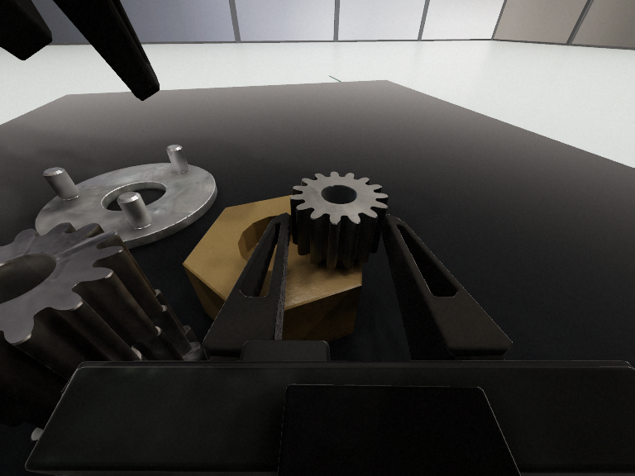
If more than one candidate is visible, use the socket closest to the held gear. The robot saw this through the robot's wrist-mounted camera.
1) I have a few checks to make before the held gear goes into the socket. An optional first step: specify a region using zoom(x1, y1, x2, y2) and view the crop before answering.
zoom(180, 30, 510, 360)
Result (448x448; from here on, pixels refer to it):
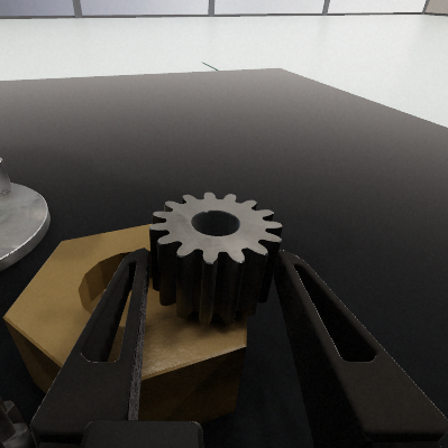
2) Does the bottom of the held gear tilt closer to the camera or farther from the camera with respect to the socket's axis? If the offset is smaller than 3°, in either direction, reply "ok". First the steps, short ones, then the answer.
If it were straight, the held gear would be seen about 50° from end-on
It's seen about 49° from end-on
Its top leans 50 - 49 = 1° closer to the camera, so its bottom points farther from the camera
=> ok
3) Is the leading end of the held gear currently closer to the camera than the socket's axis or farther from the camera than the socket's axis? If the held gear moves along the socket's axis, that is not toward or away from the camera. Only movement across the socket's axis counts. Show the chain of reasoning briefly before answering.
Bottom at [210, 282], socket at [137, 283]
Gap along the axis ≈ 4.7 mm
Pushed straight in, it lands at [209, 292]
Its miss has a component of 10.7 px closer to the camera
Scale that way ≈ 1.74 px/mm
Offset = 10.7 / 1.74 = 6.1 mm
=> closer
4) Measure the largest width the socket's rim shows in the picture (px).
117
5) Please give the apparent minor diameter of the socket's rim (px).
75
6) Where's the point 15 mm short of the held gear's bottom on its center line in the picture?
[213, 249]
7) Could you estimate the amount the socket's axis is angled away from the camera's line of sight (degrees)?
50
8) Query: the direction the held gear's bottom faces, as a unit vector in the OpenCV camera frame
[-0.02, 0.75, 0.66]
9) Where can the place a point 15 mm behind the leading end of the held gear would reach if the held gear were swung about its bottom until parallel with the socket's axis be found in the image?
[212, 248]
